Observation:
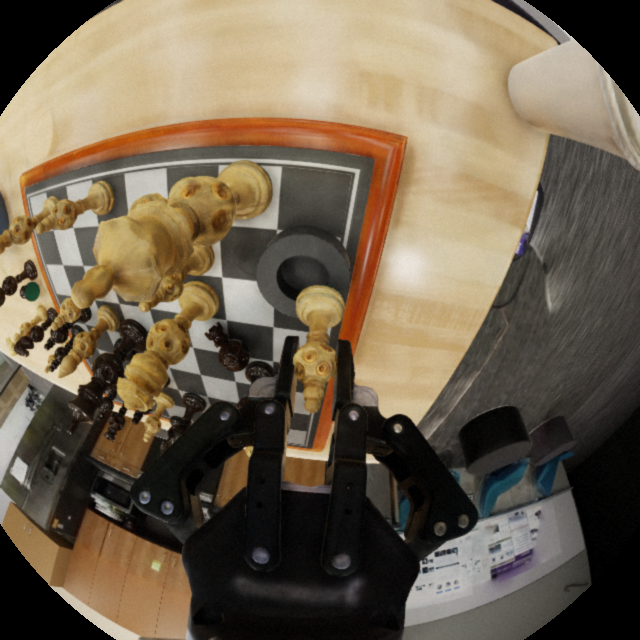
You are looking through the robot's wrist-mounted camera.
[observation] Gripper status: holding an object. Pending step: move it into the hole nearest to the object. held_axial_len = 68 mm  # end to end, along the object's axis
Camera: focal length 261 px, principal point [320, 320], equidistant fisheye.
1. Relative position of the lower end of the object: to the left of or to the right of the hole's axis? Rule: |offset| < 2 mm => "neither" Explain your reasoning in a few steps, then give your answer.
Leading end at [320, 303], hole at [302, 280]
Gap along the axis ≈ 9.7 mm
Pushed straight in, it lands at [321, 294]
Its miss has a component of 21.0 px to the right
Scale that way ≈ 1.63 px/mm
Offset = 21.0 / 1.63 = 12.9 mm
Answer: Right

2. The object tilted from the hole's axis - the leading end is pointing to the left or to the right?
Left

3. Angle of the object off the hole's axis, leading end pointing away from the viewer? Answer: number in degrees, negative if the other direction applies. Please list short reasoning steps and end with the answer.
If it were straight, the object would be seen about 34° from end-on
It's seen about 42° from end-on
Its back end leans 42 - 34 = 8° away from the viewer, so its leading end points toward the viewer
Answer: -8

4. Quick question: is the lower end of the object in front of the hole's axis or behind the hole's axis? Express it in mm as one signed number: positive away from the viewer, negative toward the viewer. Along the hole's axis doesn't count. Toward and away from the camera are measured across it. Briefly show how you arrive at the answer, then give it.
Leading end at [320, 303], hole at [302, 280]
Gap along the axis ≈ 9.7 mm
Pushed straight in, it lands at [321, 294]
Its miss has a component of 11.2 px away from the viewer
Scale that way ≈ 1.41 px/mm
Offset = 11.2 / 1.41 = 7.9 mm
Answer: 7.9
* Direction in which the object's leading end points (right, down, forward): [0.05, -0.72, 0.70]
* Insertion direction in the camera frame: [0.06, -0.60, 0.80]
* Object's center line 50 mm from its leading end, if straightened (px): [313, 365]
